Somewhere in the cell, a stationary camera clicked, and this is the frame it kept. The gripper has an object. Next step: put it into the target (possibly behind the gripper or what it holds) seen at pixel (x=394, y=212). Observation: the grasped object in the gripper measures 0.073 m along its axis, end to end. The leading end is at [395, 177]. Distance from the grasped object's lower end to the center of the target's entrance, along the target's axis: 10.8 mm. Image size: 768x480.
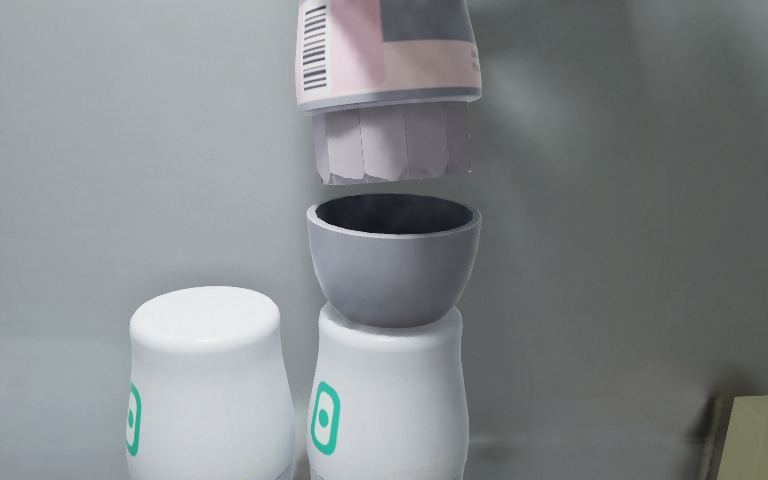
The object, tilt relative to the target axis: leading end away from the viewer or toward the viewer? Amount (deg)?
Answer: Toward, 10°
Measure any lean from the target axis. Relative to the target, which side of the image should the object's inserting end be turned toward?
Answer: Left
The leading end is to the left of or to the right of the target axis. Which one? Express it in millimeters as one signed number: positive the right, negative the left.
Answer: 0
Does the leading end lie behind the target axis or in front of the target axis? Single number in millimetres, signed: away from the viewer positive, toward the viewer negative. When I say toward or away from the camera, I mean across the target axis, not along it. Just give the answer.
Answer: 0
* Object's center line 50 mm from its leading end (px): [381, 6]
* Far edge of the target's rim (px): [394, 193]
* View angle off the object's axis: 88°
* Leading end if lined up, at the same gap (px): [395, 177]
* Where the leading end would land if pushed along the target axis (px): [395, 212]
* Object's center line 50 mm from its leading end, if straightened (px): [400, 2]
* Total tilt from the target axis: 12°
